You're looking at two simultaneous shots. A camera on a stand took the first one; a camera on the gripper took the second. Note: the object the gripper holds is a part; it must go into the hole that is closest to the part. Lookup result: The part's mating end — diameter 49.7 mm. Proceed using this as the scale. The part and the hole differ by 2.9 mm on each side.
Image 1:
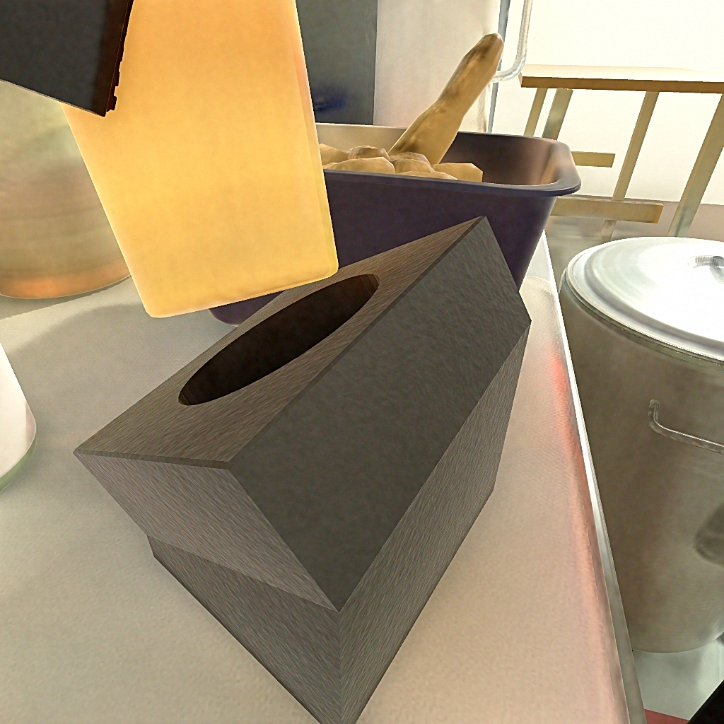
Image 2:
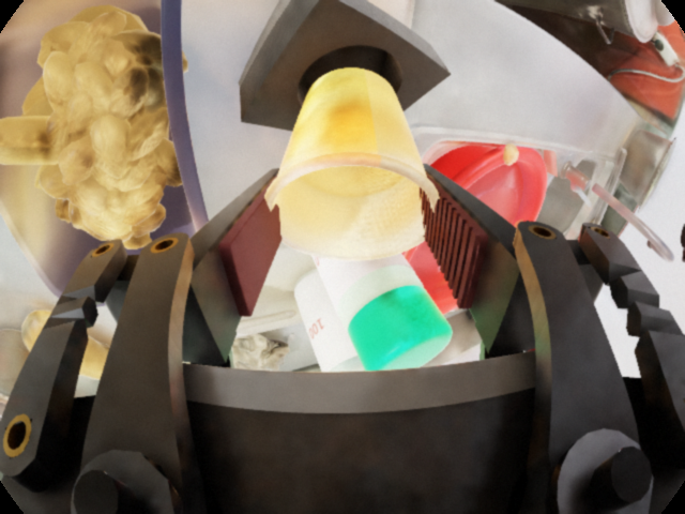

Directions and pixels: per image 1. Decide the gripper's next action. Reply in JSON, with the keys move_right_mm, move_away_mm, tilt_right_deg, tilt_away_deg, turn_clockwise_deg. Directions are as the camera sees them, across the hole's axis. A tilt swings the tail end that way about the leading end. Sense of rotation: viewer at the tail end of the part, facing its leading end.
{"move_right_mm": 1.3, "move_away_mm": -3.3, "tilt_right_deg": -17, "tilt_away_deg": -9, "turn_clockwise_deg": 0}
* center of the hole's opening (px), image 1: (278, 333)
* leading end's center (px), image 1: (248, 296)
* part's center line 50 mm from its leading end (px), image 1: (187, 80)
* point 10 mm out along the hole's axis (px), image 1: (256, 298)
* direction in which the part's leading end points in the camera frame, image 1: [0.24, 0.96, 0.15]
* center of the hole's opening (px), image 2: (351, 87)
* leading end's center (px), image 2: (351, 105)
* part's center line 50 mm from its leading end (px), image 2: (352, 177)
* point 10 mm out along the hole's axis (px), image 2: (356, 100)
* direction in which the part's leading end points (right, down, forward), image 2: [0.02, -0.90, 0.44]
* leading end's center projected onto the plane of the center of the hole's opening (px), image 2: (346, 91)
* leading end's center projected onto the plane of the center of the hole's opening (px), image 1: (272, 334)
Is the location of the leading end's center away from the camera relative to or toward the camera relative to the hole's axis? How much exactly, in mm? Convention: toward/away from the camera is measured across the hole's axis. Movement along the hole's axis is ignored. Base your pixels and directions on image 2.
away, 2 mm
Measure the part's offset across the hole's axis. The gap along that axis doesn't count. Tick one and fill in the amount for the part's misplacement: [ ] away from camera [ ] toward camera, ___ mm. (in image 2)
Away from camera, 2 mm
